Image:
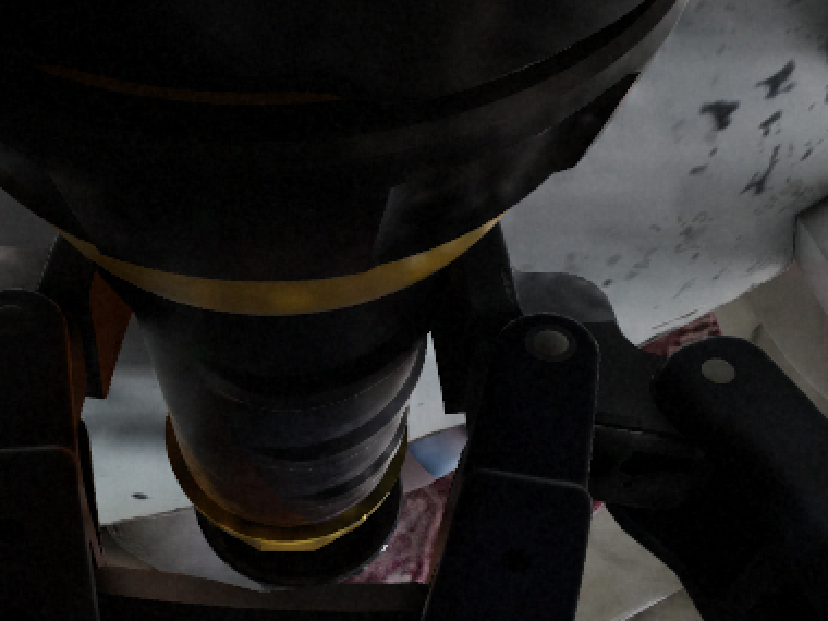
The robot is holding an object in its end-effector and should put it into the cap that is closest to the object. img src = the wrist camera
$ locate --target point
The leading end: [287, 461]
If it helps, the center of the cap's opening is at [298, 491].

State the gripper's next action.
Tilt the object's tail end 3° away from the camera, pivoting on its leading end. Move the object 2.5 mm right and 1.9 mm towards the camera. Then guide it straight in.
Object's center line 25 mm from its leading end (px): [286, 429]
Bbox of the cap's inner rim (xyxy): [202, 409, 392, 577]
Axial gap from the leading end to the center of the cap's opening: 19.0 mm
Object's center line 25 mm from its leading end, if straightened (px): [286, 424]
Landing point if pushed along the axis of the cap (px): [288, 484]
